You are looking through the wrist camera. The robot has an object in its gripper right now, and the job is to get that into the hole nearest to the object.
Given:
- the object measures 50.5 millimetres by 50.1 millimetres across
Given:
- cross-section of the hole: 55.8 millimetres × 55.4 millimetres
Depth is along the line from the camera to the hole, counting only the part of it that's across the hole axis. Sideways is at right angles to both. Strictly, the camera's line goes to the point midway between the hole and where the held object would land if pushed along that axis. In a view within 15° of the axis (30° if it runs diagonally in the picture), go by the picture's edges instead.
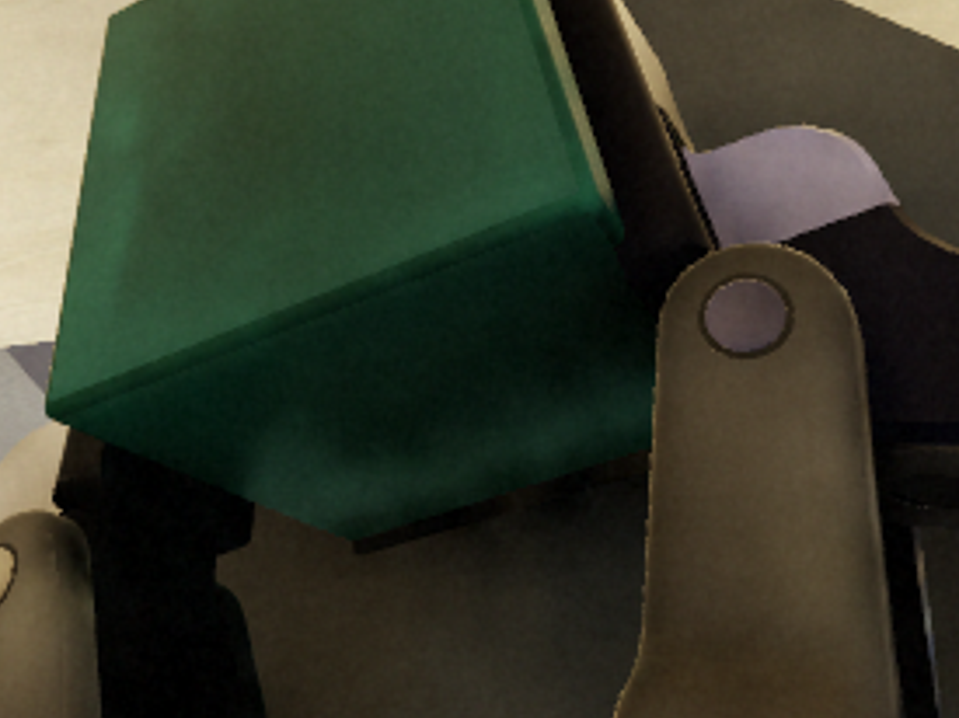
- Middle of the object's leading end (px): (496, 292)
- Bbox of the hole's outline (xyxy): [329, 81, 767, 560]
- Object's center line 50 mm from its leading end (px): (286, 83)
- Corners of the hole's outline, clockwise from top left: (329, 207), (629, 81), (767, 435), (353, 560)
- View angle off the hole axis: 32.5 degrees
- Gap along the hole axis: 0.92 cm
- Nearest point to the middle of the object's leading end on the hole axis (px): (478, 272)
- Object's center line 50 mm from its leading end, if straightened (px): (286, 86)
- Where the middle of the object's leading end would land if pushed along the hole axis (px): (522, 318)
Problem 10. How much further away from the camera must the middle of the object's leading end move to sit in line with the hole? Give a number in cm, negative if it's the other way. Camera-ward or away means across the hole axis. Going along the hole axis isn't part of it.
0.43
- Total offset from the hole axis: 0.43 cm
